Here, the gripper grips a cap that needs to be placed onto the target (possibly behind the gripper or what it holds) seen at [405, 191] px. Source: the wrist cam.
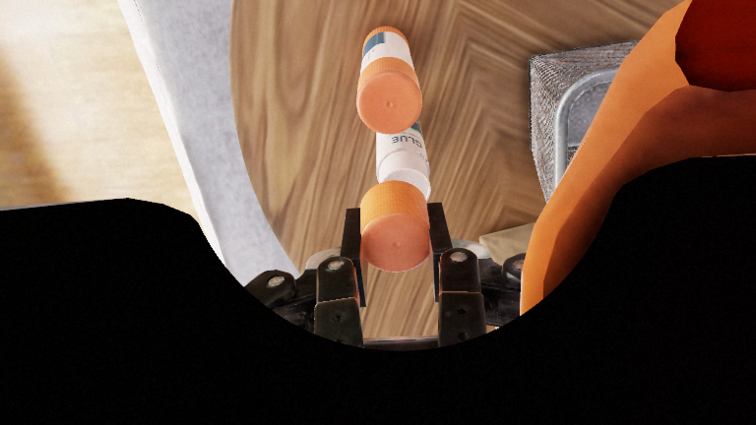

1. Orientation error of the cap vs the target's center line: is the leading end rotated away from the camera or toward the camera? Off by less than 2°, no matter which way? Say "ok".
ok
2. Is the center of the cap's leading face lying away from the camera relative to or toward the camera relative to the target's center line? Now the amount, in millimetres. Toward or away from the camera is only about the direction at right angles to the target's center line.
7.3 mm toward
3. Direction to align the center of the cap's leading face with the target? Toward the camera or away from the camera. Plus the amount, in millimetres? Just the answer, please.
7.3 mm away
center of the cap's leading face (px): (393,210)
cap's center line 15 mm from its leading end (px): (395,230)
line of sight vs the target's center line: 29°
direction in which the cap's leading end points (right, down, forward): [-0.01, -0.52, 0.85]
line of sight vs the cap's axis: 31°
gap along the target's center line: 28.3 mm
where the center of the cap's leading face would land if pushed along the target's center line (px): (391,178)
